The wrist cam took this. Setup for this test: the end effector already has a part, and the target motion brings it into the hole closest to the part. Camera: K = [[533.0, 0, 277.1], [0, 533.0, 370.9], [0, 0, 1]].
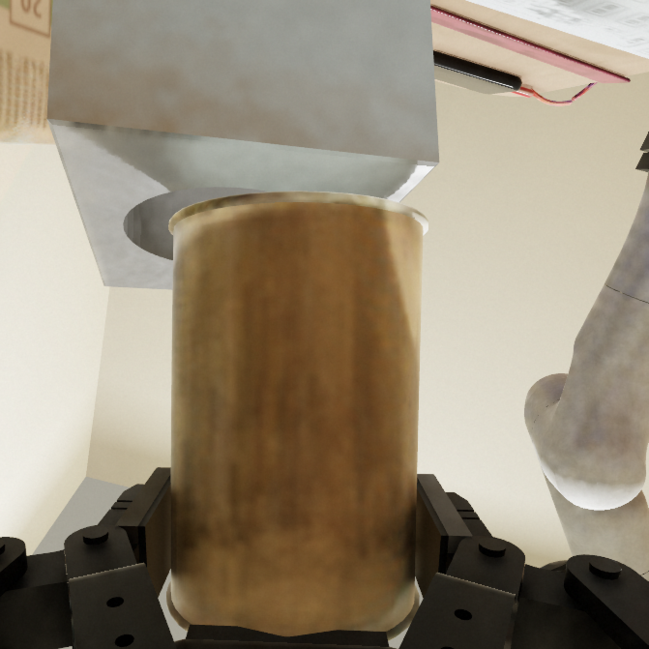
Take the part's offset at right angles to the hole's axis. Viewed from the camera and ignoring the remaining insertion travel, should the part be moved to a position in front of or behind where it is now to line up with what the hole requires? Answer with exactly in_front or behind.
behind

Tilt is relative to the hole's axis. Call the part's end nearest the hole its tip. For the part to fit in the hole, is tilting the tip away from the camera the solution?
Yes

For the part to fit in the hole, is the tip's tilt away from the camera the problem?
No

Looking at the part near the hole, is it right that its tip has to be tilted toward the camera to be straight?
No

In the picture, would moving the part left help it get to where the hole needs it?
Yes

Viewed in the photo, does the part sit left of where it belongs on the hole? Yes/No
No
